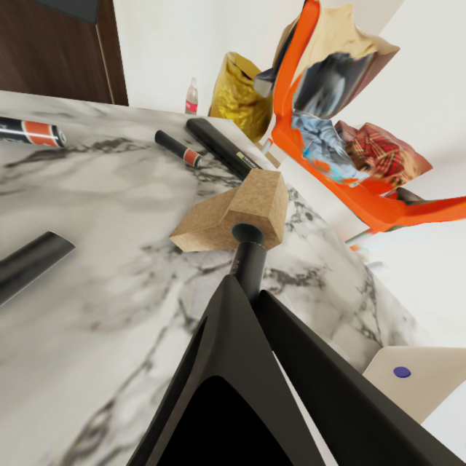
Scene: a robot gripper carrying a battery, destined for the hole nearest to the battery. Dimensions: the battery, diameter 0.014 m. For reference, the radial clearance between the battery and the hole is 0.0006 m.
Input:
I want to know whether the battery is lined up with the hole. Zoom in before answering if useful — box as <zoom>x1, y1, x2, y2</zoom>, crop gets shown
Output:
<zoom>200, 200, 310, 310</zoom>
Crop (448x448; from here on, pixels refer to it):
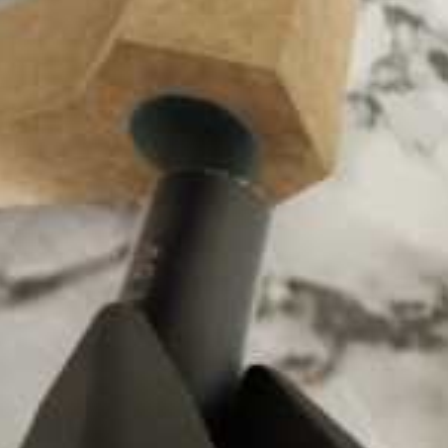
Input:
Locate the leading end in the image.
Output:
(213,199)
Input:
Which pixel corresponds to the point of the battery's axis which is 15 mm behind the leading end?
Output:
(177,328)
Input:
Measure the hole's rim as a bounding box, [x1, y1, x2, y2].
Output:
[129, 95, 256, 184]
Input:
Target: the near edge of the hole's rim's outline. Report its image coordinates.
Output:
(203,99)
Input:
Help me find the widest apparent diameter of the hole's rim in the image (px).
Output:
131 px
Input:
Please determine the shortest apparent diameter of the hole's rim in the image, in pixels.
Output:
82 px
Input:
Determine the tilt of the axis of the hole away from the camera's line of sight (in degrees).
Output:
51 deg
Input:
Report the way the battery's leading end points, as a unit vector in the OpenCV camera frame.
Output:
[0.31, -0.81, 0.50]
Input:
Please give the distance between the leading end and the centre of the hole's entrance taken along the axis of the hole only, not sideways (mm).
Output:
6 mm
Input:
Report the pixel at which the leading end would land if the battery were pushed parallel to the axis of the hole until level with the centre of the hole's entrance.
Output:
(224,161)
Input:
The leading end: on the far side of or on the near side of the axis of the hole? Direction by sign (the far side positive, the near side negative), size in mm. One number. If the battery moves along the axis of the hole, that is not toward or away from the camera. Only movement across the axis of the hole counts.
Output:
1
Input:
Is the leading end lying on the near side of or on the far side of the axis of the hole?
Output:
far side
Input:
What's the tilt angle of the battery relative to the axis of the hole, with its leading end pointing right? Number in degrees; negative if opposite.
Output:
-2
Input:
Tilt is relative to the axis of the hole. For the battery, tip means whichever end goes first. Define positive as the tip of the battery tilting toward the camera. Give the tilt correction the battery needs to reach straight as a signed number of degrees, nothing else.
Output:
-8
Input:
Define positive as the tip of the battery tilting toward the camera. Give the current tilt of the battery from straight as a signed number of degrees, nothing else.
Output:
8
